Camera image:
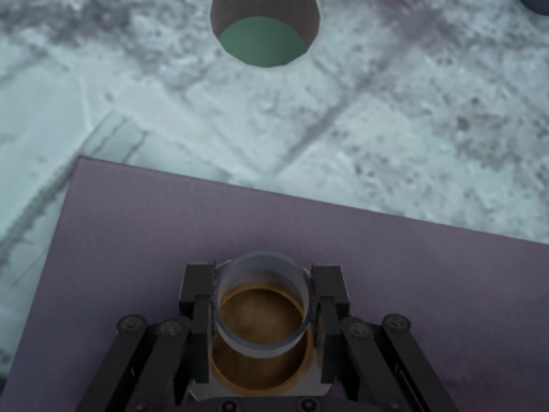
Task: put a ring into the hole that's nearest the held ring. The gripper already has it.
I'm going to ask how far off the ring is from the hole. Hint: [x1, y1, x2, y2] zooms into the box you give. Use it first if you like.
[120, 152, 380, 412]
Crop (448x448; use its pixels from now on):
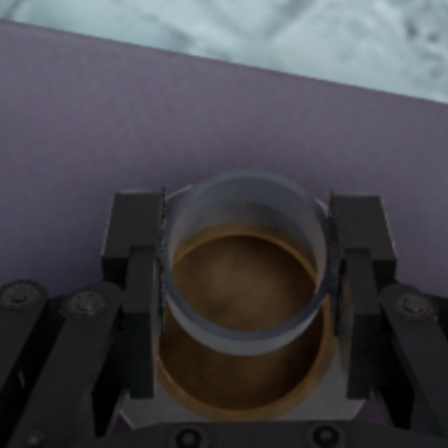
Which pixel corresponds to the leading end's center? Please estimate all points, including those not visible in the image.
[244, 271]
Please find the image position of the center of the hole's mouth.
[240, 321]
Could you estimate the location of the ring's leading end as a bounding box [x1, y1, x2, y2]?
[162, 193, 326, 355]
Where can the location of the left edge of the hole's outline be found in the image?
[150, 321]
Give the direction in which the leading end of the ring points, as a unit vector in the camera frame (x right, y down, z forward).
[-0.05, 0.40, 0.91]
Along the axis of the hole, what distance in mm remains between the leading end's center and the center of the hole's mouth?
Hard to tell when looking along the axis: about 0 to 16 mm. A side view would help.
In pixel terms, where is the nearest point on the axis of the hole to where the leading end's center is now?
[242, 321]
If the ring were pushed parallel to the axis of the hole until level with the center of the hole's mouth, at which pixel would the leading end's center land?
[243, 273]
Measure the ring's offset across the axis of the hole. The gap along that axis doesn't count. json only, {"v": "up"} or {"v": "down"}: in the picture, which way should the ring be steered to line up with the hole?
{"v": "down"}
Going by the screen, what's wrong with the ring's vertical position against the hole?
It's high
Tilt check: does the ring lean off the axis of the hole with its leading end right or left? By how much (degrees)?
1° right
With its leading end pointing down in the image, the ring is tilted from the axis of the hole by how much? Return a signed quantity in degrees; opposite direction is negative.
11
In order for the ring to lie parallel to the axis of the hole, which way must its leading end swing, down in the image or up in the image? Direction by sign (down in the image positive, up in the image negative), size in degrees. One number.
-11
